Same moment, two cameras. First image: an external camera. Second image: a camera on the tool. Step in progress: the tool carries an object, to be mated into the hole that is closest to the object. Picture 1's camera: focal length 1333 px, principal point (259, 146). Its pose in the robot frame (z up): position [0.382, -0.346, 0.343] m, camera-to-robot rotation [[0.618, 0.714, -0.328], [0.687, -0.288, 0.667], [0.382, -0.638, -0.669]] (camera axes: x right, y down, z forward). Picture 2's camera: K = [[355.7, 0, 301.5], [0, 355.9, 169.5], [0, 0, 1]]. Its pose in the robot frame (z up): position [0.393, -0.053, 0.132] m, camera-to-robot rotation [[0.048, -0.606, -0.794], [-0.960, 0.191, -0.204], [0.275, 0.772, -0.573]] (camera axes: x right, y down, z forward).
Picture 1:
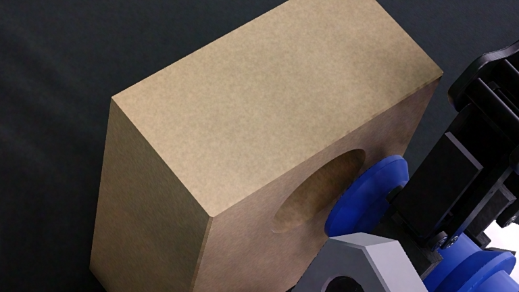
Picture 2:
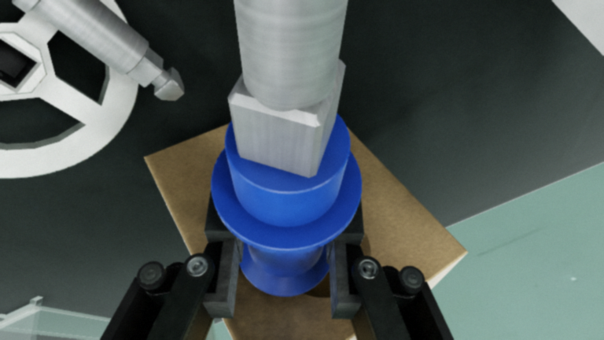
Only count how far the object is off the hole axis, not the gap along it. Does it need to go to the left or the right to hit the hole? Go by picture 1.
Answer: left
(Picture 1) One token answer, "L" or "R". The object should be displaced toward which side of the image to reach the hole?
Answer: L
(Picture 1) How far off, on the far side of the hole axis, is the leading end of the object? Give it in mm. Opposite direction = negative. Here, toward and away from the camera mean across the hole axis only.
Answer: 9.5
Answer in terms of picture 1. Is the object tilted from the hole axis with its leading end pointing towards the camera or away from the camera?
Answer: away
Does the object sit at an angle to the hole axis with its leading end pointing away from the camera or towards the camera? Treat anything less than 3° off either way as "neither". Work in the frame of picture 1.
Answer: neither
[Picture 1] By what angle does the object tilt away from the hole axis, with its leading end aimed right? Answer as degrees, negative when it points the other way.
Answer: -5
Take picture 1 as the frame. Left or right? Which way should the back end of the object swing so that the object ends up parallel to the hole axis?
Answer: left
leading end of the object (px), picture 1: (363, 195)
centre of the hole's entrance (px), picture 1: (318, 191)
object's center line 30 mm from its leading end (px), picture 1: (436, 264)
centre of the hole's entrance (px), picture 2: (321, 247)
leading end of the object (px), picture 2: (285, 247)
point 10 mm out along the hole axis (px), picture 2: (324, 234)
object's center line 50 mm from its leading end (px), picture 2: (287, 165)
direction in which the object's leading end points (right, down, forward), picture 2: [-0.05, 0.53, 0.85]
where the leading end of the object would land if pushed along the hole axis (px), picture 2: (285, 255)
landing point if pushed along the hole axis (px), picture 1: (347, 177)
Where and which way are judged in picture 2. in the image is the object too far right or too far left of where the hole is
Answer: too far left
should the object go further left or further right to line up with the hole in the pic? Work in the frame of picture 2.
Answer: further right
